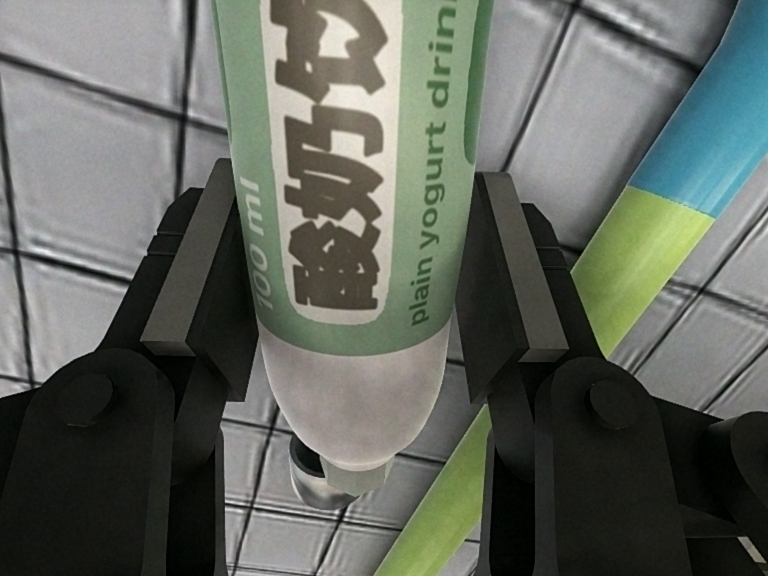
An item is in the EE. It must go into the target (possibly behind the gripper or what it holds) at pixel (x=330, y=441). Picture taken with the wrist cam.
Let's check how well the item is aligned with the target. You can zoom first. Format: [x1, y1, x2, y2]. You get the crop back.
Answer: [150, 176, 550, 576]
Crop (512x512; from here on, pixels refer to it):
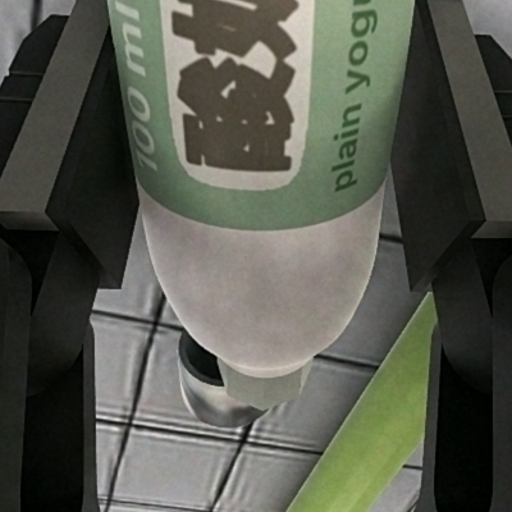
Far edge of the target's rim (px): (231,305)
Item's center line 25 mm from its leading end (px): (266,280)
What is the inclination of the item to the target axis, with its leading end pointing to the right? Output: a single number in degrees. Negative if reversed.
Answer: 0
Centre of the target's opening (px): (231,340)
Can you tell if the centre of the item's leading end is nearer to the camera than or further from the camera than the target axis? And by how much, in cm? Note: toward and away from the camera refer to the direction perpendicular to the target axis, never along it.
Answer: 1.17 cm nearer
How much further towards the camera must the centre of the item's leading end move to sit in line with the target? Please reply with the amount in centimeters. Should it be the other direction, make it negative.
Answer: -1.17
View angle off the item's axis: 34°
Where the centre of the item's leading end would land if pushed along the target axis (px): (265,381)
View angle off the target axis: 40°
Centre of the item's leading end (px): (265,363)
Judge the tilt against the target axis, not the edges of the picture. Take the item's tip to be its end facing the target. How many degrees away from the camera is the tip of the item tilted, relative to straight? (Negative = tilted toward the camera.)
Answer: 4°
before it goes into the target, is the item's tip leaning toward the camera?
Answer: no
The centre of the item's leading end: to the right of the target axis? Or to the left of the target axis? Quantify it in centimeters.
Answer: 0.74 cm right
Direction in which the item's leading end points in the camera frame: [-0.05, 0.86, 0.51]
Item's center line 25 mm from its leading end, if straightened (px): (264,274)
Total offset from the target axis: 1.39 cm
